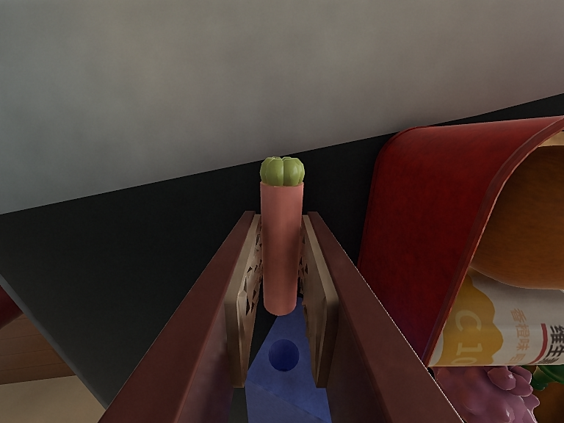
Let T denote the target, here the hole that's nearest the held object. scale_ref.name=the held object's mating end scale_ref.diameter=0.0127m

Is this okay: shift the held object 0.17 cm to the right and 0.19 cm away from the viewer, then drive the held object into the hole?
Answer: Yes. It's already straight, so go ahead.
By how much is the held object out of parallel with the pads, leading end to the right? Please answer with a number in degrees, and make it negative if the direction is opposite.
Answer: 0
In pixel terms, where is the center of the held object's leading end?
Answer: (279,304)
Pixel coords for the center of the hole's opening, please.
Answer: (283,354)
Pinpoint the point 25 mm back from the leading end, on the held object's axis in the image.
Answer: (280,248)
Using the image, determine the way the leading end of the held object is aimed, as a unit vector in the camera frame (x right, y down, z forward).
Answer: [-0.02, 0.94, 0.34]
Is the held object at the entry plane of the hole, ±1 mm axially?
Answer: no
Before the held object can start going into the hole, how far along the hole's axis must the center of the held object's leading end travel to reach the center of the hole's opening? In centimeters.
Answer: 3.10 cm
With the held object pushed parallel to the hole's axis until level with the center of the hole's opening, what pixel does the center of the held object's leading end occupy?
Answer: (279,358)
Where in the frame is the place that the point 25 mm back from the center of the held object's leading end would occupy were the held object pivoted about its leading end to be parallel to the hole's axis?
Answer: (280,248)
